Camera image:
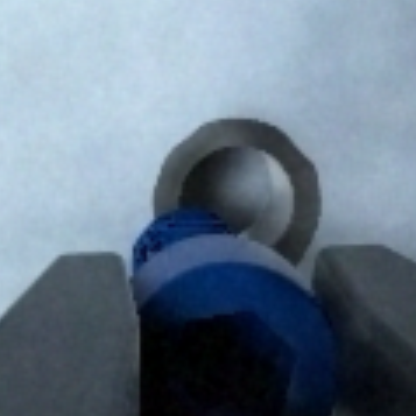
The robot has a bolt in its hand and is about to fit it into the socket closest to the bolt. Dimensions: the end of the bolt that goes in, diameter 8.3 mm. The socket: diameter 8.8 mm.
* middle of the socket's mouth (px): (237, 203)
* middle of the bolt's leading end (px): (187, 262)
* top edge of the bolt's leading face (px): (187, 206)
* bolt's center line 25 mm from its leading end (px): (226, 355)
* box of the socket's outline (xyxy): [179, 145, 294, 261]
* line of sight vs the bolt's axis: 13.8 degrees
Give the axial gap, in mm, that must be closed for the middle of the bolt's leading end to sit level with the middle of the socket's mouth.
Can't tell exactly when looking along the axis: about 0 to 7 mm. A side view would help.
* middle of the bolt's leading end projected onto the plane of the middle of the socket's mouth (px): (180, 252)
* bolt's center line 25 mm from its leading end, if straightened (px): (246, 340)
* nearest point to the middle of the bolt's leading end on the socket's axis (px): (246, 211)
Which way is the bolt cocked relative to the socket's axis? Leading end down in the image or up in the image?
up
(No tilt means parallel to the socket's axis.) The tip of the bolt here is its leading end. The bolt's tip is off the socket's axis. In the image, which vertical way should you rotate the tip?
Down
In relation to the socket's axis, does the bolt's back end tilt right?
no
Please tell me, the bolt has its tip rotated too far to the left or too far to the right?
Too far to the right.
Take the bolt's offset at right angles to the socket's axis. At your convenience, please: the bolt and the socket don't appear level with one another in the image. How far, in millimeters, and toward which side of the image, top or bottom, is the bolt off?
Toward the bottom, 3.7 mm
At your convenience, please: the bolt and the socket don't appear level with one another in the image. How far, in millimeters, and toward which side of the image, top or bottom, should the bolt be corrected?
Toward the top, 3.7 mm
